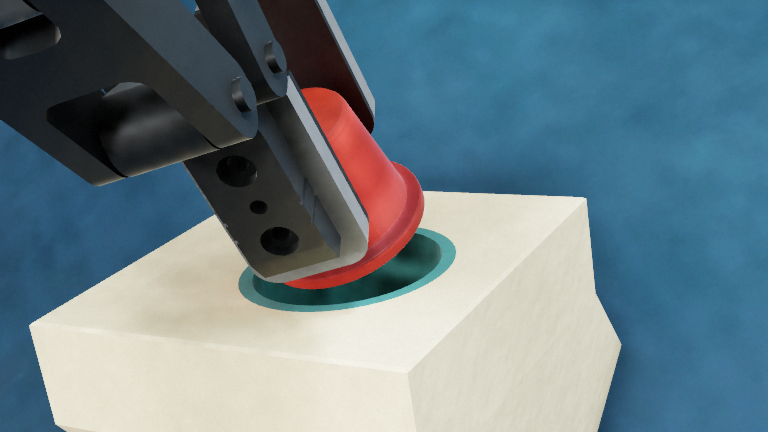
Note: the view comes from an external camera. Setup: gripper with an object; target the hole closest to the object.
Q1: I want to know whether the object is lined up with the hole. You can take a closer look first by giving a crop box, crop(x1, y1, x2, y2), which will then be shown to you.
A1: crop(160, 40, 530, 410)
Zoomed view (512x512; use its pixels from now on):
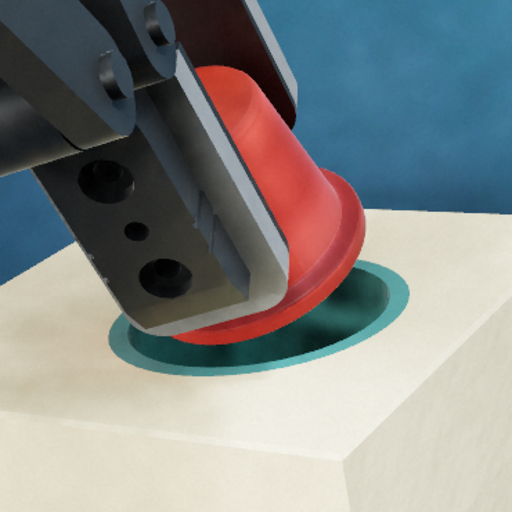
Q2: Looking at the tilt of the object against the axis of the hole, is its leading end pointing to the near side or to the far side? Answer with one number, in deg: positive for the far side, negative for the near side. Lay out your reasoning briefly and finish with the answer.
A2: If it were straight, the object would be seen about 71° from end-on
It's seen about 53° from end-on
Its tail end leans 71 - 53 = 18° to the near side, so its leading end points to the far side
Answer: +18
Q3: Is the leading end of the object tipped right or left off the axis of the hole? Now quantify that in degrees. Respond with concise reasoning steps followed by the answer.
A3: Leading end at (253, 257)
10 mm back along its center line: (226, 205)
If it were straight, that would be at (242, 189)
The difference has a component of 18.4 px left
At about 7.28 px/mm, that's 18.4 / 7.28 = 2.5 mm
Its tail end leans asin(2.5 / 10) = 14° that way, so its leading end points right
Answer: right, 14°
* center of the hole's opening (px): (258, 311)
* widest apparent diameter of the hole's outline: 265 px
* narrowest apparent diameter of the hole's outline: 96 px
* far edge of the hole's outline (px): (251, 267)
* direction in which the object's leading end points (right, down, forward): [0.36, 0.71, 0.60]
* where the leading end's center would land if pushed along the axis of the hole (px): (262, 311)
